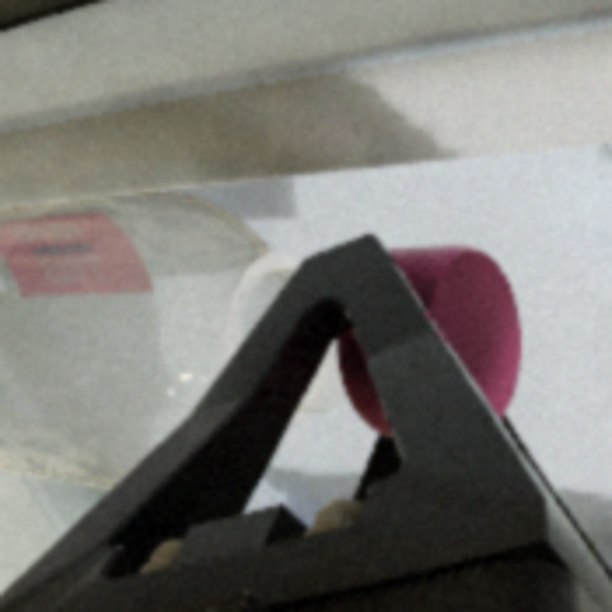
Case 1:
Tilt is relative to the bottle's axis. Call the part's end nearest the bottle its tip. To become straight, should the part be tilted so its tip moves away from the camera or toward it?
It should be tilted so its tip moves toward the camera.
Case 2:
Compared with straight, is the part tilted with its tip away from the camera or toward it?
It's tilted with its tip away from the camera.
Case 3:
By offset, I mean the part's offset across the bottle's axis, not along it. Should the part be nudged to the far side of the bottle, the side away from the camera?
Yes
